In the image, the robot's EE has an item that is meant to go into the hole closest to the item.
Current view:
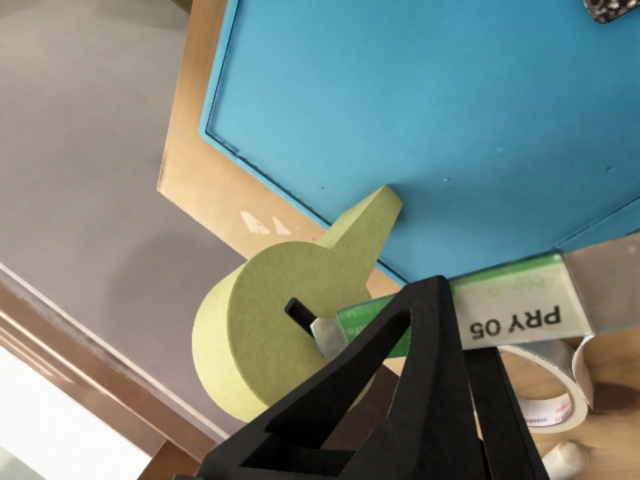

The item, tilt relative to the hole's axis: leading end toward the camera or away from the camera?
Toward

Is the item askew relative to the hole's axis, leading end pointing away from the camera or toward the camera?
Toward

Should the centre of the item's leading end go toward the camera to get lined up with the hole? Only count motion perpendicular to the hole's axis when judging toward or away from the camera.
No

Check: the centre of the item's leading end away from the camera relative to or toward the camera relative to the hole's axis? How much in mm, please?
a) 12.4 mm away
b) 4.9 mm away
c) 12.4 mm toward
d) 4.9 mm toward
d

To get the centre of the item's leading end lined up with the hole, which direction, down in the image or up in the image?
Up

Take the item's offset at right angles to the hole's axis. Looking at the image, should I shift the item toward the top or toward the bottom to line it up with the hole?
Shift it toward the top of the image.

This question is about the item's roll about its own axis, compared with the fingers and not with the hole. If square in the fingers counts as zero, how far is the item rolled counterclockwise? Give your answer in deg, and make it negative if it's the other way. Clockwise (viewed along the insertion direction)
-26

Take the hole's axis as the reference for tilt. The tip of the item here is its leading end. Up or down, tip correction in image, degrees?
Down 5°

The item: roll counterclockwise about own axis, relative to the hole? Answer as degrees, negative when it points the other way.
-22

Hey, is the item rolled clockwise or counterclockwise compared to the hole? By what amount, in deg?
Clockwise, 22 deg

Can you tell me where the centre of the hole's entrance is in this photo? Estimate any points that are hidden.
[312, 325]

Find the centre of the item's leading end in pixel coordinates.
[315, 342]

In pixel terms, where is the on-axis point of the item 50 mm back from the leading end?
[415, 324]

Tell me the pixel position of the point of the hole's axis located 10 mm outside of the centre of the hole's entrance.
[325, 320]

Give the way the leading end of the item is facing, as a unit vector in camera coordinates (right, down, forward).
[-0.66, 0.28, 0.70]

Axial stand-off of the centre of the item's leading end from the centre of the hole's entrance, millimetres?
5.6 mm

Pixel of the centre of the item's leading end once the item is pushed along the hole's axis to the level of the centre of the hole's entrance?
[308, 344]
